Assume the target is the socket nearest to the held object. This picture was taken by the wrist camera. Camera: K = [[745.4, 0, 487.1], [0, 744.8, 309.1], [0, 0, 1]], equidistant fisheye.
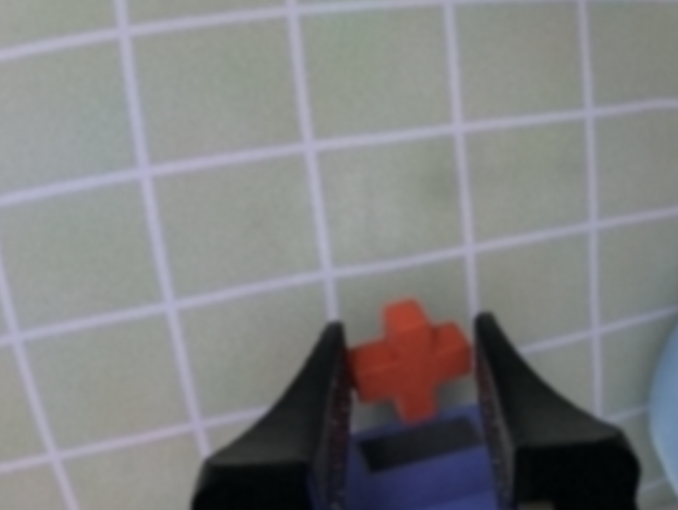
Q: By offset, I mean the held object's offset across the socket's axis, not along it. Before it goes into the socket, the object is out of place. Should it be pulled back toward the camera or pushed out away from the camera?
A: Pulled back
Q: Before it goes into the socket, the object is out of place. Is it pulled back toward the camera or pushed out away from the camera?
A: Pushed out
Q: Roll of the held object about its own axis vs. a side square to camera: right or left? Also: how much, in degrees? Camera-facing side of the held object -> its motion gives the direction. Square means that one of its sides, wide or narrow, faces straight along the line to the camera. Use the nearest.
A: right, 16°
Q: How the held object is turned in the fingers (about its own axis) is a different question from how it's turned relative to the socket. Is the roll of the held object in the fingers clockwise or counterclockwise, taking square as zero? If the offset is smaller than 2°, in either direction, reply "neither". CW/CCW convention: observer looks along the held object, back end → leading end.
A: counterclockwise
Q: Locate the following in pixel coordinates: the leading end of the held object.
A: [413, 408]
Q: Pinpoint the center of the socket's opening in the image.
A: [420, 443]
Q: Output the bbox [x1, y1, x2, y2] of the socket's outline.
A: [357, 415, 483, 473]
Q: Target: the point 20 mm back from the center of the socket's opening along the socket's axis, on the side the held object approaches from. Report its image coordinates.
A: [420, 389]
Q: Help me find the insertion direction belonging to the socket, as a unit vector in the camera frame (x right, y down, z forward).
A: [-0.07, 0.83, 0.56]
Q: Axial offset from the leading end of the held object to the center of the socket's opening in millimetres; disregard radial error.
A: 7.4 mm
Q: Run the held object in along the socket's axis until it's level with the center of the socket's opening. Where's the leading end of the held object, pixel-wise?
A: [413, 427]
